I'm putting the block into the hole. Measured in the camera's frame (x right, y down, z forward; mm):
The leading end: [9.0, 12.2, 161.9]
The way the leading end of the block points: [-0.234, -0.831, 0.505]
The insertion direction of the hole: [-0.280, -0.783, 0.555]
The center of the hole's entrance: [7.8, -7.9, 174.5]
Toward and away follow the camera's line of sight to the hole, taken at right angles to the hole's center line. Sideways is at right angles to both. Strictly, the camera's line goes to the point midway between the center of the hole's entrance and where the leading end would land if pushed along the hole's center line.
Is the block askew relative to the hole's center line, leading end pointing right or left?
right
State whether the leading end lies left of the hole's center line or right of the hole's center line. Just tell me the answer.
left
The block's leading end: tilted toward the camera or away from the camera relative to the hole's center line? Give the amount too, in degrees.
toward, 3°
